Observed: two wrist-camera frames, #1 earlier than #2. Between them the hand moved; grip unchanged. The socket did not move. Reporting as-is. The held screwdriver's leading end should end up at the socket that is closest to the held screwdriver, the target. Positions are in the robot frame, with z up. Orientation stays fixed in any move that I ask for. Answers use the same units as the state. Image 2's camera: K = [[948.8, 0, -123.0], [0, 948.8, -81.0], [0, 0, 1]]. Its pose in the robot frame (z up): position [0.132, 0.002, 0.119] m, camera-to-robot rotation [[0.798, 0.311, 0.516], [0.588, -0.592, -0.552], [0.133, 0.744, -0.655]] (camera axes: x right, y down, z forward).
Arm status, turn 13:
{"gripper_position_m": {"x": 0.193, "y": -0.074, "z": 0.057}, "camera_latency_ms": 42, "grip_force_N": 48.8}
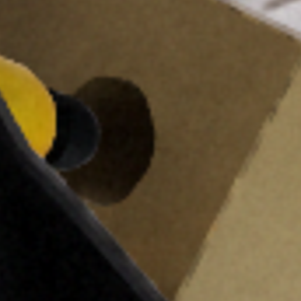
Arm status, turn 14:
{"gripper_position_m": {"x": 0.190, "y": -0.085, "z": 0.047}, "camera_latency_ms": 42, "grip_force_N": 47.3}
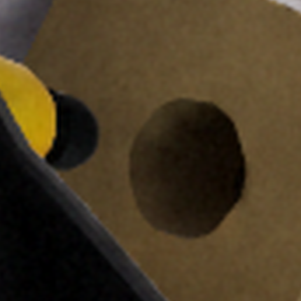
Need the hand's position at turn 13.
{"x": 0.193, "y": -0.074, "z": 0.057}
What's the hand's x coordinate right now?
0.190
